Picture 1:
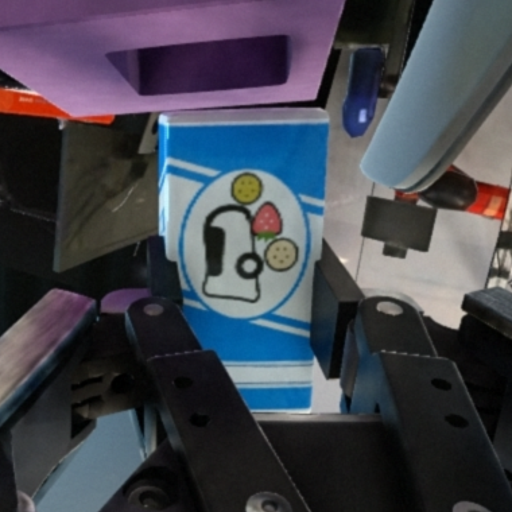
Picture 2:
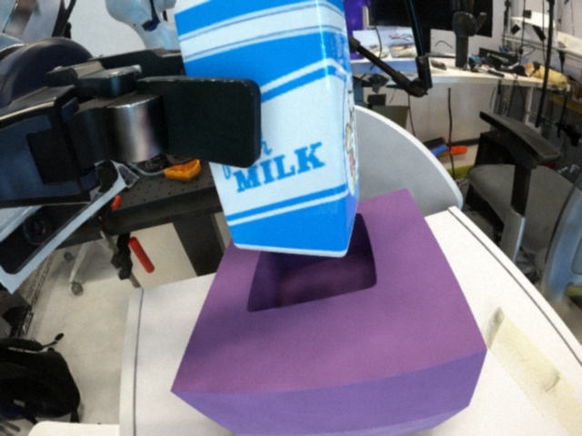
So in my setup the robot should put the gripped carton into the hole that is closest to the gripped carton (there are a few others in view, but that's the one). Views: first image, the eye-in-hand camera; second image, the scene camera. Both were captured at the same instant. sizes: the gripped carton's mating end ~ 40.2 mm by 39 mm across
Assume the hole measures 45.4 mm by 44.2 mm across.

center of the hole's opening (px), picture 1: [204, 70]
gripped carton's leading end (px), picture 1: [234, 109]
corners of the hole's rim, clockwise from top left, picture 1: [101, 51], [294, 32], [288, 85], [140, 96]
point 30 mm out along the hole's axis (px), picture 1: [205, 183]
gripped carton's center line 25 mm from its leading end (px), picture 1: [232, 204]
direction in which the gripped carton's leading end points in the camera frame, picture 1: [-0.03, -0.97, -0.26]
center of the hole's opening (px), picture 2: [310, 257]
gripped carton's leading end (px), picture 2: [302, 221]
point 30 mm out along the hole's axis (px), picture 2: [279, 186]
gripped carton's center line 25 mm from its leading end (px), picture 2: [292, 158]
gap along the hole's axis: 11 mm
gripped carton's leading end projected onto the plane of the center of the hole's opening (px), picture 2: [311, 244]
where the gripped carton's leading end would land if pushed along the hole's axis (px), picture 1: [234, 67]
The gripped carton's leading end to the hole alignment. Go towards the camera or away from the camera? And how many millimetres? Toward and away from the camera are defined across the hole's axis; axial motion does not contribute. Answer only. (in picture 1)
0 mm
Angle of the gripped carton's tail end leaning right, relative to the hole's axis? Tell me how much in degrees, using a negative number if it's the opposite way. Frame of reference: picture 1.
-1
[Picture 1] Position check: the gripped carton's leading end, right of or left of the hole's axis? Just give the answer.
right
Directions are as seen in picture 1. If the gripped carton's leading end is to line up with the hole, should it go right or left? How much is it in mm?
8 mm left
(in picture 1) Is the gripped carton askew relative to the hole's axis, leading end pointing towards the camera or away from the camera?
towards
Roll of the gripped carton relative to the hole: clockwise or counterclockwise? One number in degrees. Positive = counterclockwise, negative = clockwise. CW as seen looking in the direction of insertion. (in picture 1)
-13
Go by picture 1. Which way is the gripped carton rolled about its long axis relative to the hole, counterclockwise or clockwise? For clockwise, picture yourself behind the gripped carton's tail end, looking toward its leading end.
clockwise
